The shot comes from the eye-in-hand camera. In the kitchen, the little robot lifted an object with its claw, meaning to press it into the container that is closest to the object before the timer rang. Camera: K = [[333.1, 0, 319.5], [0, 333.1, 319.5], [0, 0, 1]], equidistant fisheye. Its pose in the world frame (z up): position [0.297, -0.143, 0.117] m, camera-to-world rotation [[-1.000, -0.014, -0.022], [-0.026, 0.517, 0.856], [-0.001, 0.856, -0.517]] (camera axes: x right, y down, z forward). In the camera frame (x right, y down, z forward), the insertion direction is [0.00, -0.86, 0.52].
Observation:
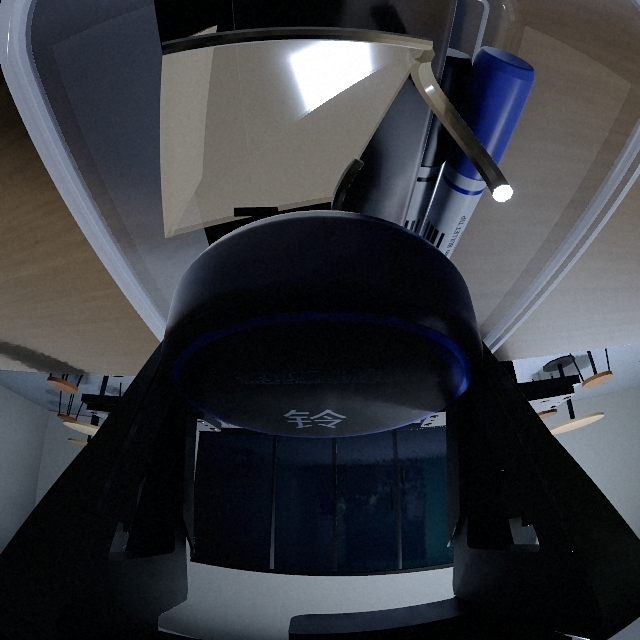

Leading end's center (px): [321, 328]
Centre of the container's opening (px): [340, 318]
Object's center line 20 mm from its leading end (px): [322, 397]
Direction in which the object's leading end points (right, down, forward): [-0.01, -0.83, 0.56]
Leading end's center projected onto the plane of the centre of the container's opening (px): [321, 316]
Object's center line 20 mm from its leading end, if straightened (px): [321, 398]

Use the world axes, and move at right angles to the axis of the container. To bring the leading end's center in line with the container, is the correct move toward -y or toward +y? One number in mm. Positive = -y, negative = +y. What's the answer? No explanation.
-1.3

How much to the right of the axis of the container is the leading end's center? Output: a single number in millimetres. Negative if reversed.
-5.1

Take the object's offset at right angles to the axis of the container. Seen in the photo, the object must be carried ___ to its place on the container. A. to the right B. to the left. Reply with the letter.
A

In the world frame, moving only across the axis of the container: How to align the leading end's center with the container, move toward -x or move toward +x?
-x

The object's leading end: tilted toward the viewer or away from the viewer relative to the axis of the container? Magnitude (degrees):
Away, 3°

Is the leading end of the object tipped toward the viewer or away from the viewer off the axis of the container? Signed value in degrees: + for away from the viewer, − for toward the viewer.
+3

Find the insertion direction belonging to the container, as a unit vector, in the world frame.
[0.00, 0.00, -1.00]

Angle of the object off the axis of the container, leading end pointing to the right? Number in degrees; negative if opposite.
-1

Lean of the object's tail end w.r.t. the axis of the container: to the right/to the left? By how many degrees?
Right, 1°

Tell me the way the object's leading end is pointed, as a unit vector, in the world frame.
[0.01, 0.05, -1.00]
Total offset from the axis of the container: 5.3 mm
